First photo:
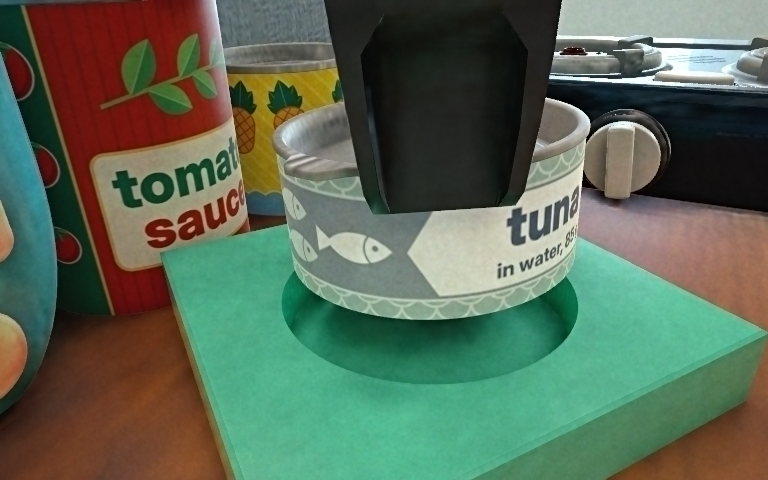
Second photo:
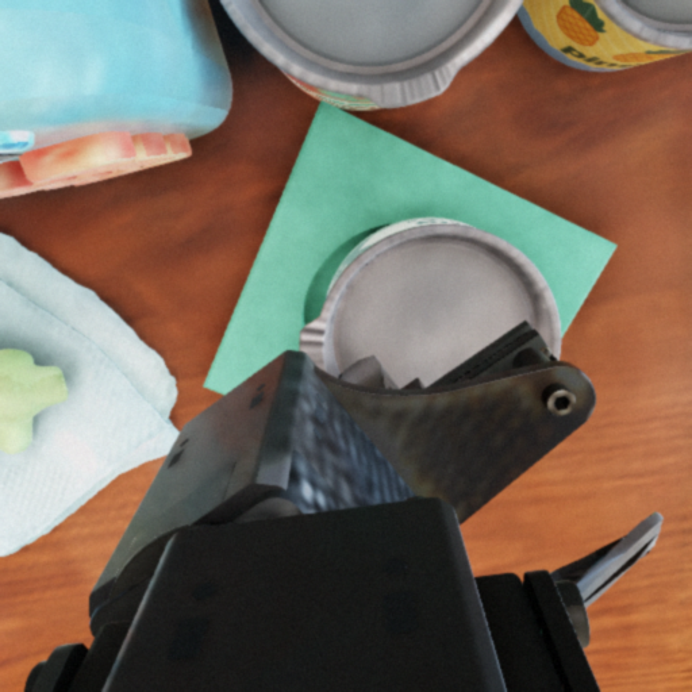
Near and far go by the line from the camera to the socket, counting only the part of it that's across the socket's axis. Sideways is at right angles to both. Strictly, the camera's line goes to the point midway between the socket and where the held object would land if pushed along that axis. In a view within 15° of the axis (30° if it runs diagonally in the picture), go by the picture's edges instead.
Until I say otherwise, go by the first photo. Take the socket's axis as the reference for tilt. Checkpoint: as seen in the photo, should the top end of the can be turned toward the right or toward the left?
right
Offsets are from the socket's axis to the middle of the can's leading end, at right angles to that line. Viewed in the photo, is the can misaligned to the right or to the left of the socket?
Right
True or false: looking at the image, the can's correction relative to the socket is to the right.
False
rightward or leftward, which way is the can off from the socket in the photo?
rightward
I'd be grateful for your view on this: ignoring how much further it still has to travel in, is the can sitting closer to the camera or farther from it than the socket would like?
farther
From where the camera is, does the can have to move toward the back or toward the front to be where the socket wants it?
front
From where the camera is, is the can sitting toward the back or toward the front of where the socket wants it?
back
